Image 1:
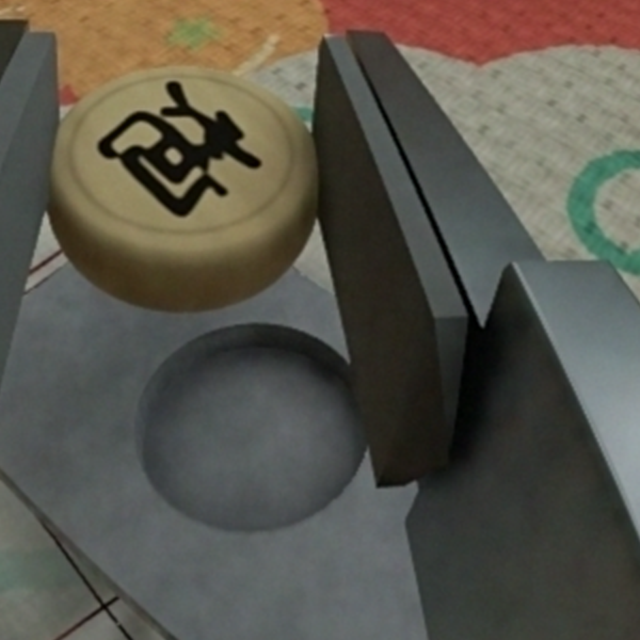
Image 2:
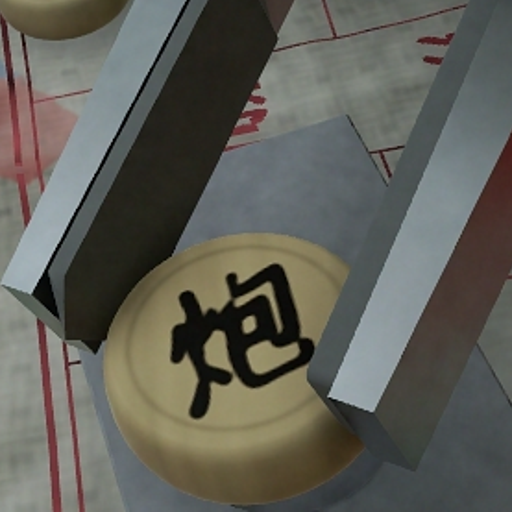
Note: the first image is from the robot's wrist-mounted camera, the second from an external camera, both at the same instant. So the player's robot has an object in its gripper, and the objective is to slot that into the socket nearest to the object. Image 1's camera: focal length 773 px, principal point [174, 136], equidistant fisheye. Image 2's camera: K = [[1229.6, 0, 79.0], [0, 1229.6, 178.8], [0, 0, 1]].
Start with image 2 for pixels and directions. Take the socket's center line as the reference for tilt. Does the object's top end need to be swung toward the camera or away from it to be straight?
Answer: The top end needs to be swung toward the camera.
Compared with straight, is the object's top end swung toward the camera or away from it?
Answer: The top end is swung away from the camera.
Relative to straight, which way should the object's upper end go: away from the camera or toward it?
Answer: Its upper end should go toward the camera.
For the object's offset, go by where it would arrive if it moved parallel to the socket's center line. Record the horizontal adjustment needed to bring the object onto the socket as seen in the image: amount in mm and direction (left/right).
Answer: 2.2 mm right
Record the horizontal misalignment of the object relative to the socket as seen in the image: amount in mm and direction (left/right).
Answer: 2.2 mm left
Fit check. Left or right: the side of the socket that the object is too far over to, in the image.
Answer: Left
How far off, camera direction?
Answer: 13.3 mm too close to the camera.
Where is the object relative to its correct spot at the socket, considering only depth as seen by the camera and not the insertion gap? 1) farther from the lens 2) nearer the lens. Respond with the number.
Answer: 2
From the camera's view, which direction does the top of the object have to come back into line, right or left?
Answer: Right
